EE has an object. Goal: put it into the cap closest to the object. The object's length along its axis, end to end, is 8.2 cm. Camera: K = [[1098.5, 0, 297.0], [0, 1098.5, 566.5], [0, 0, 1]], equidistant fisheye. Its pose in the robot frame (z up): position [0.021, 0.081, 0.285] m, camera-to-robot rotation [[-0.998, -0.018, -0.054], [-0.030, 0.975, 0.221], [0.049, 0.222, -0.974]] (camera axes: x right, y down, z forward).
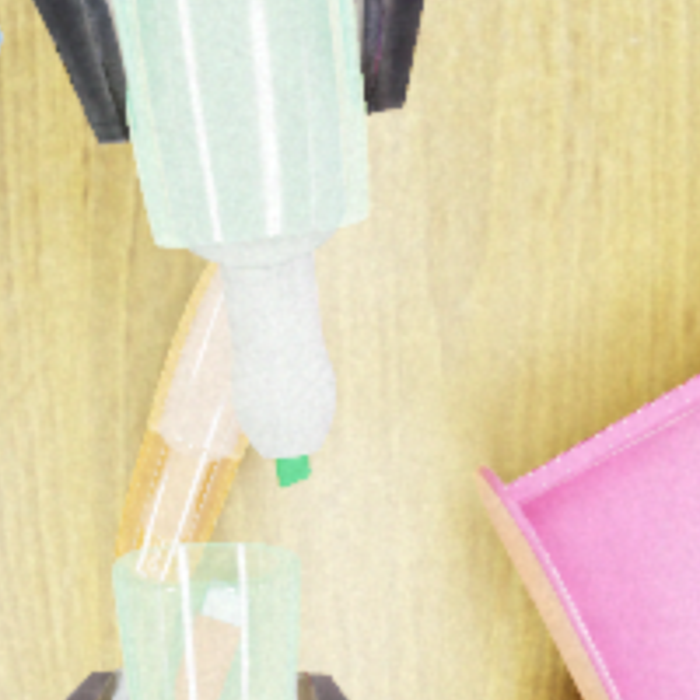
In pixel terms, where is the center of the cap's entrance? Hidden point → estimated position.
(206, 564)

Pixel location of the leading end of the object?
(295, 486)

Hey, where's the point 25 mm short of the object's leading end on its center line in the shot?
(270, 296)

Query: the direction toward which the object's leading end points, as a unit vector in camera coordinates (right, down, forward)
[0.11, 0.87, 0.47]

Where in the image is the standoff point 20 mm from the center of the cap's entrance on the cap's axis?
(200, 417)

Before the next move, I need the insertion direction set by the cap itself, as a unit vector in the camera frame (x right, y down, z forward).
[0.01, 0.91, 0.42]

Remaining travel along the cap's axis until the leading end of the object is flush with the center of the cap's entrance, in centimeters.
1.1 cm

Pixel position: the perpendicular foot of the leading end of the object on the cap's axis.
(203, 487)

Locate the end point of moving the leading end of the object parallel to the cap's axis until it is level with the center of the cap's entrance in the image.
(295, 563)

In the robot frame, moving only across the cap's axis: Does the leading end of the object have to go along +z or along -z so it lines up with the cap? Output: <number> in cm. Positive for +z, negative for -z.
-0.1

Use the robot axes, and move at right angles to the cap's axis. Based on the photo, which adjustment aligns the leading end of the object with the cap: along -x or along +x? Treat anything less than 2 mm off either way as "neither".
+x

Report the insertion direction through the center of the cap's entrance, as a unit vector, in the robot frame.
[-0.05, 0.98, -0.20]

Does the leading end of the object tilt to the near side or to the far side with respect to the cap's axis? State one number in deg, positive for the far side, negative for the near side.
3.5

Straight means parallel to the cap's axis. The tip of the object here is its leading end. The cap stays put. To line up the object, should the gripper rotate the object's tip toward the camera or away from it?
Rotate the tip 3.5° toward the camera.

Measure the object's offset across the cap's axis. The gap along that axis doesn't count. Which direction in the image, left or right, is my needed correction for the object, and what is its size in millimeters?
Left, 12 mm

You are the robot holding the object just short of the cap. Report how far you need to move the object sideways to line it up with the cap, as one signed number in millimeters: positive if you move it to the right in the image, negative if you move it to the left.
-12 mm

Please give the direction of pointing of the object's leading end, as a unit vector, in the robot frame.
[-0.16, 0.95, -0.26]
